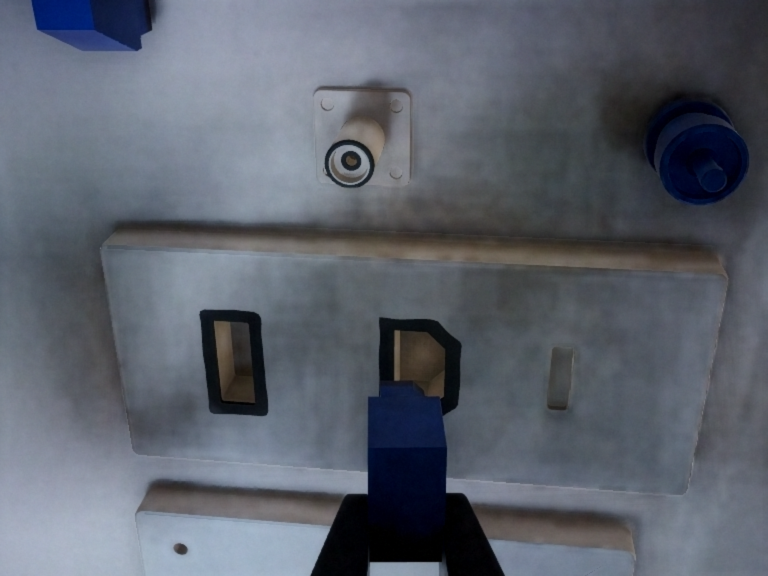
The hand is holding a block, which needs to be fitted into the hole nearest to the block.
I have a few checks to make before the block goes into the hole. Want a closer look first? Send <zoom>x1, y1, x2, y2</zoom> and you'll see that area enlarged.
<zoom>240, 266, 550, 576</zoom>
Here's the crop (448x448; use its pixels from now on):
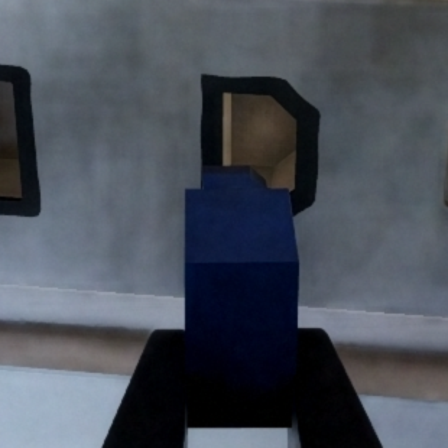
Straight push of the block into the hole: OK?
No. Tilt the block's back end 6.4 deg left and 6.9 deg farther from the camera, pivoting on its leading end. Move the block 1.7 mm right and 2.9 mm closer to the camera. Then guide it straight in.
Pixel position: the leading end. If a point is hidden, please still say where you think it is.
(233, 224)
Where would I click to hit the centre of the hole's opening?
(258, 154)
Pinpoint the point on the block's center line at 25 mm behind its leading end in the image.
(239, 338)
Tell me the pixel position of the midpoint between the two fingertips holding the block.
(225, 350)
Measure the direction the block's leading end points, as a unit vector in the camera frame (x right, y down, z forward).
[-0.01, -0.35, 0.94]
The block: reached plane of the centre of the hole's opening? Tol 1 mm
no
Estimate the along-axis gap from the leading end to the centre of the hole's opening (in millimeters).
12.7 mm
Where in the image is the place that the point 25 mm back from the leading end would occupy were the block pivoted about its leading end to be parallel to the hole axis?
(210, 356)
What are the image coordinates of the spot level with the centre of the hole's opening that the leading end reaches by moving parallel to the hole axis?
(243, 170)
